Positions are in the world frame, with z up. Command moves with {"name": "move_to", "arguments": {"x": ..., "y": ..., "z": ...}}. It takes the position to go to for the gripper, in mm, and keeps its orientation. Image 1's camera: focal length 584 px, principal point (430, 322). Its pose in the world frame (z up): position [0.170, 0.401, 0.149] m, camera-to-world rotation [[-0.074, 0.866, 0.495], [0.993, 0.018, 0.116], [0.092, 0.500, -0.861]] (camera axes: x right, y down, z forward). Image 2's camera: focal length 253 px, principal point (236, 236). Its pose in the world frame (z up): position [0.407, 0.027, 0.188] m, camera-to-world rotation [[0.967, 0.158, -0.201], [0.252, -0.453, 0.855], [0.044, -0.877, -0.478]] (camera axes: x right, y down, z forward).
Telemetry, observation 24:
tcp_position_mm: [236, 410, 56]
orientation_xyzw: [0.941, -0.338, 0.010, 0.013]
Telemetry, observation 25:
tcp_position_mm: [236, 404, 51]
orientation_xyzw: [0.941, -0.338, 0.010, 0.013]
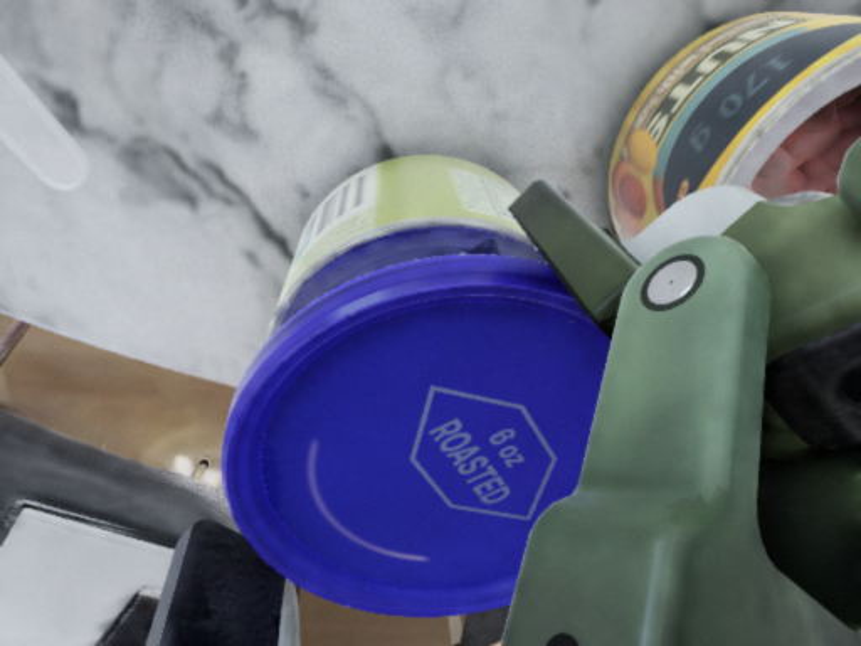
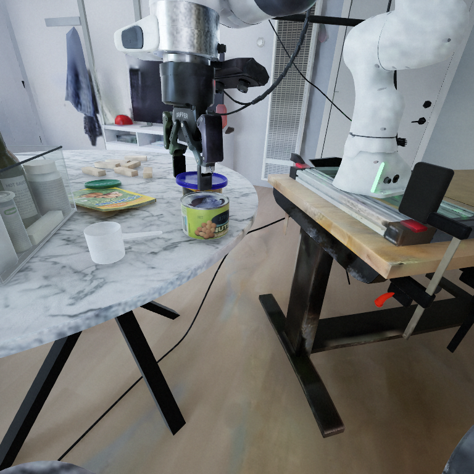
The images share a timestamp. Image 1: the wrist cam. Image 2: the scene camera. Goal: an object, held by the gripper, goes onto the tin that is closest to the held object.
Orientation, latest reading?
[0.941, -0.338, 0.010, 0.013]
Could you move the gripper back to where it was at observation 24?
{"name": "move_to", "arguments": {"x": 236, "y": 410, "z": 56}}
